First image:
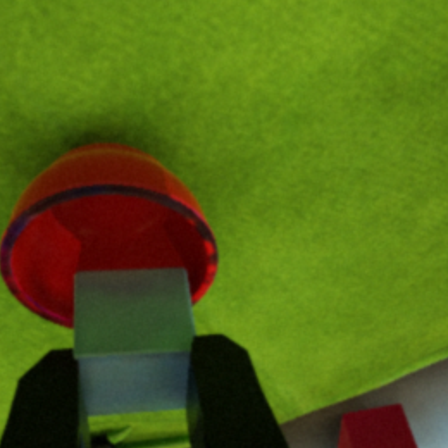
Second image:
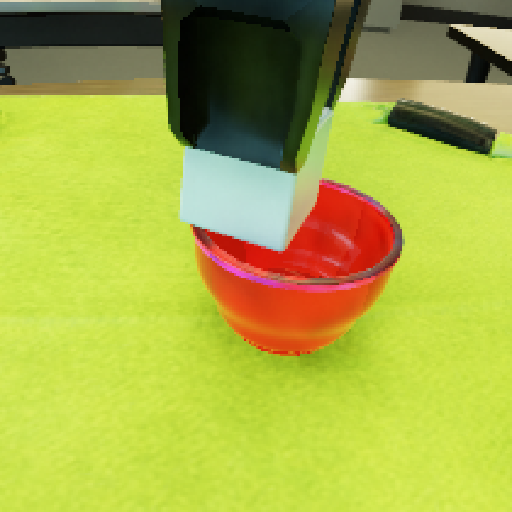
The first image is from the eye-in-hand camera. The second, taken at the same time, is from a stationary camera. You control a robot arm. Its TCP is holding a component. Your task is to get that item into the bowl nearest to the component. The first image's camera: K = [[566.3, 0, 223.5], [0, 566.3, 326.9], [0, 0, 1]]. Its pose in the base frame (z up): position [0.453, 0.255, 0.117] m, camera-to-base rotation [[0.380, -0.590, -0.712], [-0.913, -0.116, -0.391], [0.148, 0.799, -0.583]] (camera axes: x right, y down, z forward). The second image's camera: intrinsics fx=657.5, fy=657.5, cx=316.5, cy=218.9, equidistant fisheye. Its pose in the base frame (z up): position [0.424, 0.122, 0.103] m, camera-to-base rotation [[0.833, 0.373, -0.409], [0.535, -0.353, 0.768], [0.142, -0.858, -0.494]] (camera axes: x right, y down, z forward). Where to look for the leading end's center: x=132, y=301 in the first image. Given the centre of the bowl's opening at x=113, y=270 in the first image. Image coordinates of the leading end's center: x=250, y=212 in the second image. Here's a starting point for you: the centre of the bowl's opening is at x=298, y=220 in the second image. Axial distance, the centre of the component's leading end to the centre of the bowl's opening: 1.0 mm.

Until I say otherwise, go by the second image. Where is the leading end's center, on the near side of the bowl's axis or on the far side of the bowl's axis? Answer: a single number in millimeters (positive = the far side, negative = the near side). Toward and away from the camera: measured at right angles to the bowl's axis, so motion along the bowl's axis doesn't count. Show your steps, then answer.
The second image: leading end at x=250, y=212, bowl at x=298, y=220
The first image: leading end at x=132, y=301, bowl at x=113, y=270
Let g be the gap along the axis, d the offset away from the second image's camera, and s the offset to the right in the second image
s ≈ -10.5 mm
In the second image it looks 0.1 mm out along the axis: 0.87 g + 0.5 d + 0.02 s = 0.1
In the first image it looks 4.1 mm across the axis (right is positive): -0.96 d - 0.29 s = 4.1
Solving: g = 1.0 mm, d = -1.1 mm
Answer: -1.1
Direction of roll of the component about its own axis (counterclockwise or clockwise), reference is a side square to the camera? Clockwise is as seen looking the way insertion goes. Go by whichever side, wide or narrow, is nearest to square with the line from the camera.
clockwise
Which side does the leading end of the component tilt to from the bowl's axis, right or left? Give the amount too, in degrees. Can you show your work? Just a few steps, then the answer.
Leading end at x=250, y=212
10 mm back along its center line: x=256, y=171
If it were straight, that would be at x=255, y=171
The difference has a component of 1.3 px right
At about 4.76 px/mm, that's 1.3 / 4.76 = 0.3 mm
Its rear end leans asin(0.3 / 10) = 2° that way, so its leading end points left
Answer: 2° left
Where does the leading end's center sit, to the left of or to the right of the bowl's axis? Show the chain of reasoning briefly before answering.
Leading end at x=250, y=212, bowl at x=298, y=220
Gap along the axis ≈ 1.0 mm
Pushed straight in, it lands at x=250, y=216
Its miss has a component of 48.3 px left
Scale that way ≈ 4.58 px/mm
Offset = 48.3 / 4.58 = 10.5 mm
Answer: left
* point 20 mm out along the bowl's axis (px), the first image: x=116, y=344
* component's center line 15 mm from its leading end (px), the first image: x=135, y=353
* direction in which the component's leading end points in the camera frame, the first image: [-0.15, -0.78, 0.60]
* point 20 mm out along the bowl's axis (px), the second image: x=310, y=136
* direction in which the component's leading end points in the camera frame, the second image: [-0.17, 0.85, 0.50]
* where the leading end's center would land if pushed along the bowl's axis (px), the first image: x=132, y=298
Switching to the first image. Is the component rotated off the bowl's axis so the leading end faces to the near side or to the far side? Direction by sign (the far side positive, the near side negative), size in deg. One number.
2
